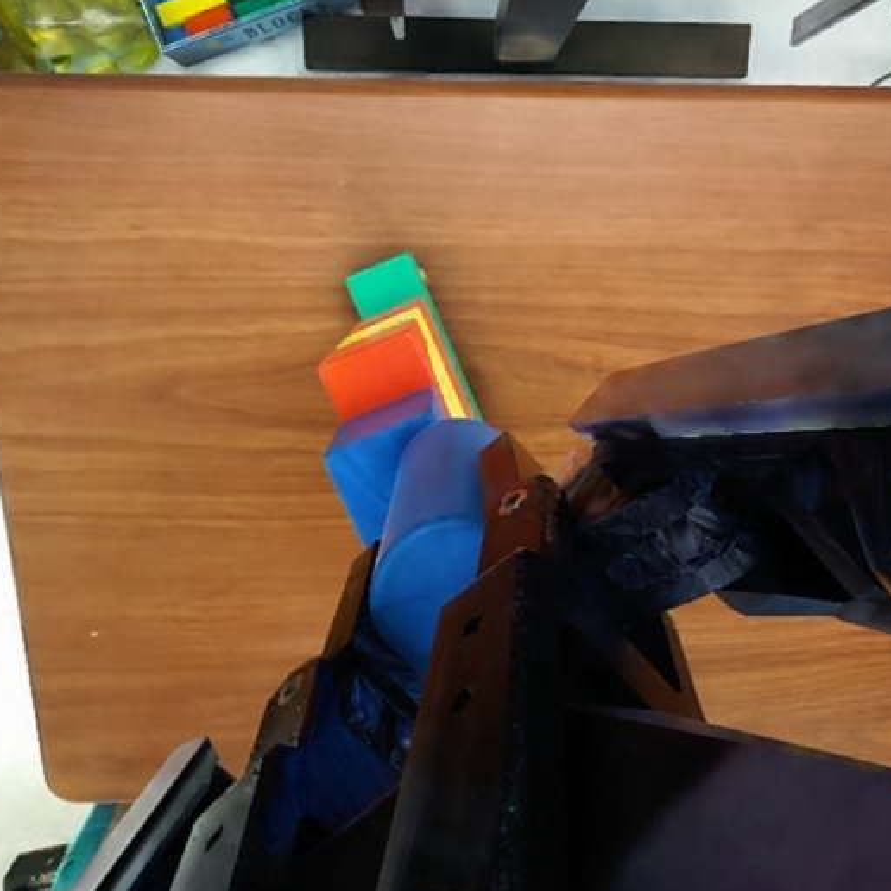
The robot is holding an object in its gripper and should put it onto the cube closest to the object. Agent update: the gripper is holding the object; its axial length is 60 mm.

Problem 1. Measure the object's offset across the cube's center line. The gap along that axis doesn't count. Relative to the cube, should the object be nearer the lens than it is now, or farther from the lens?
Farther

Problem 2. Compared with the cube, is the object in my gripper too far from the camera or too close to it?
It's too close to the camera.

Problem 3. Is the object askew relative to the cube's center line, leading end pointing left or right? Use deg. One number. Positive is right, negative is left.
1.1

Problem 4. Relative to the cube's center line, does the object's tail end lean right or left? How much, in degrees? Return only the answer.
Left, 1.1 deg

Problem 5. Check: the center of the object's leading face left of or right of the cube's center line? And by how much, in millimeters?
Right, 15 mm

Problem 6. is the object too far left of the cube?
no

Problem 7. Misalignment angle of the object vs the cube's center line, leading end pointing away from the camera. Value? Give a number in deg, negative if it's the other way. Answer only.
0.8

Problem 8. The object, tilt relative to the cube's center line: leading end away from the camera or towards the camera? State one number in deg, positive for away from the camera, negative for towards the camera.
0.8
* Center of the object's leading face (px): (458, 475)
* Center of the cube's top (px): (399, 487)
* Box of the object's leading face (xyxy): [398, 416, 518, 532]
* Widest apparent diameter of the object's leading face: 121 px
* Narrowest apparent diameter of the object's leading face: 116 px
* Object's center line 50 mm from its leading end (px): (458, 573)
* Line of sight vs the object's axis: 19.6 deg
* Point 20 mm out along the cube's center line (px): (392, 520)
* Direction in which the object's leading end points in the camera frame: [-0.02, -0.21, 0.98]
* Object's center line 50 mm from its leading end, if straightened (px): (463, 576)
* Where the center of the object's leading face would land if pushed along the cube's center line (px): (458, 474)
